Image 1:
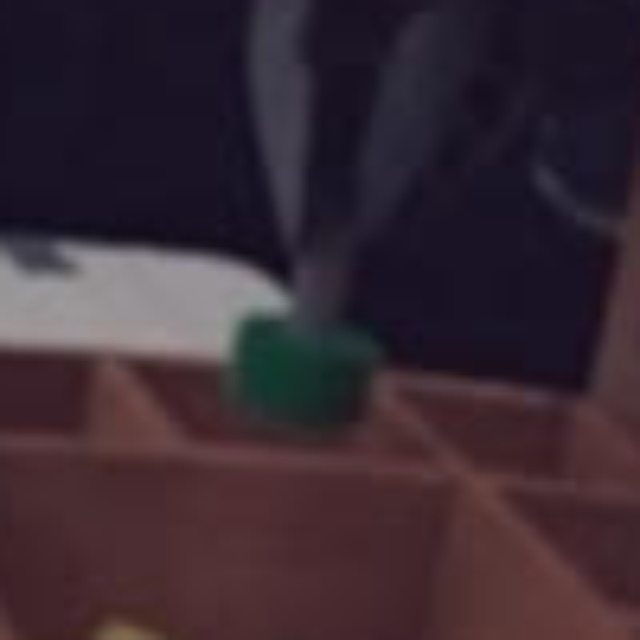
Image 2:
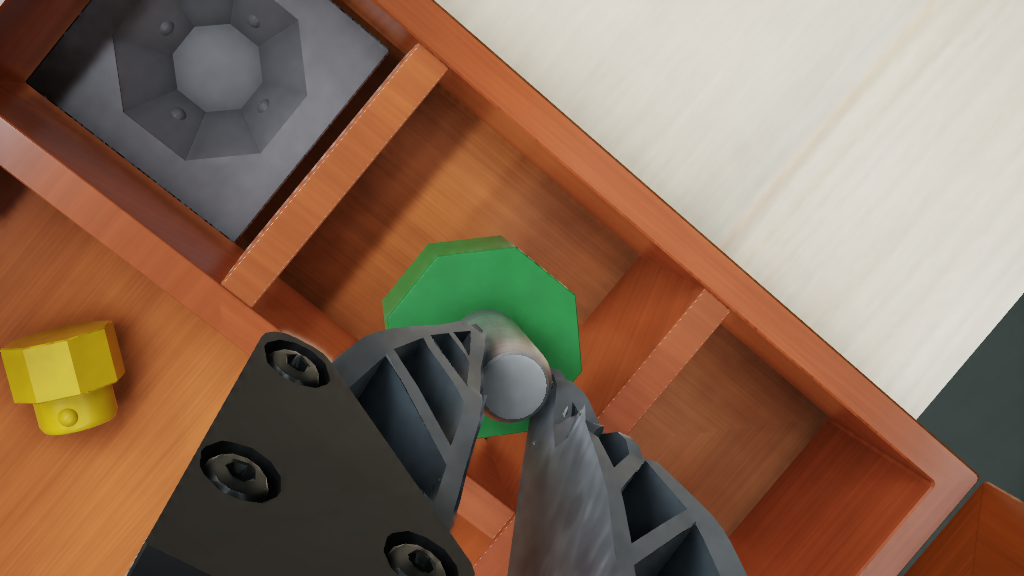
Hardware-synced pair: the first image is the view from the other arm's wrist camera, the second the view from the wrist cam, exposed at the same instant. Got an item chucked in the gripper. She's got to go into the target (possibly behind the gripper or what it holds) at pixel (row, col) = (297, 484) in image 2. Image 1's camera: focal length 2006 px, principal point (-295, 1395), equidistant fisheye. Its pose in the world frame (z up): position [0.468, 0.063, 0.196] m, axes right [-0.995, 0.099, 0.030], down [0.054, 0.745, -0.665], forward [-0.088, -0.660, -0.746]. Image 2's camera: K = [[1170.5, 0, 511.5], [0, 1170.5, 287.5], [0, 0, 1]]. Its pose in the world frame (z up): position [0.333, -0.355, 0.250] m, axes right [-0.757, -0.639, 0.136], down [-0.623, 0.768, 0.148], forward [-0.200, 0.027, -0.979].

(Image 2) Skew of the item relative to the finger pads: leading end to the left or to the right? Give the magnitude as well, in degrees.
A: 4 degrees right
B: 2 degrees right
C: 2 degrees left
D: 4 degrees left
C

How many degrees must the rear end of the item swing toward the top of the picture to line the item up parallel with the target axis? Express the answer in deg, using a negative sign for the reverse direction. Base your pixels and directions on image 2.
0

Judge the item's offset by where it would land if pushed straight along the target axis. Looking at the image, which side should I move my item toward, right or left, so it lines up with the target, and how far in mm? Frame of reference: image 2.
Right, 2 mm

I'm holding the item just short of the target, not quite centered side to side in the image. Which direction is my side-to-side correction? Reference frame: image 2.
Rightward.

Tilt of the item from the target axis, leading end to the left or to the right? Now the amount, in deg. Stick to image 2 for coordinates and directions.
1 degree left

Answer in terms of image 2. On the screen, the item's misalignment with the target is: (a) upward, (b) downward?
(b) downward
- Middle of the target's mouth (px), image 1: (282, 410)
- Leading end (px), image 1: (295, 405)
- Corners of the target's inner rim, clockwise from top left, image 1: (122, 361), (361, 382), (449, 468), (191, 445)
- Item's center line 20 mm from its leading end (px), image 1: (312, 322)
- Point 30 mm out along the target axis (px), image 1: (304, 287)
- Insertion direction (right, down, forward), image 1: [-0.03, 0.66, 0.75]
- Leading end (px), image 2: (473, 325)
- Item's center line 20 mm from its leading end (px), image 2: (488, 348)
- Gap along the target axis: 3 mm
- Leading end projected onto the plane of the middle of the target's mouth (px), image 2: (471, 321)
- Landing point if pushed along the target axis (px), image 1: (293, 418)

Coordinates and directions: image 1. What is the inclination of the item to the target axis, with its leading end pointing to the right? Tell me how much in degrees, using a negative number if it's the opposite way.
-1

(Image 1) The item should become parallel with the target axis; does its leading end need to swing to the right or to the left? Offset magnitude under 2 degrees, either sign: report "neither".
neither

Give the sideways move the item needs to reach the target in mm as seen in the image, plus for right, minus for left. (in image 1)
-3 mm
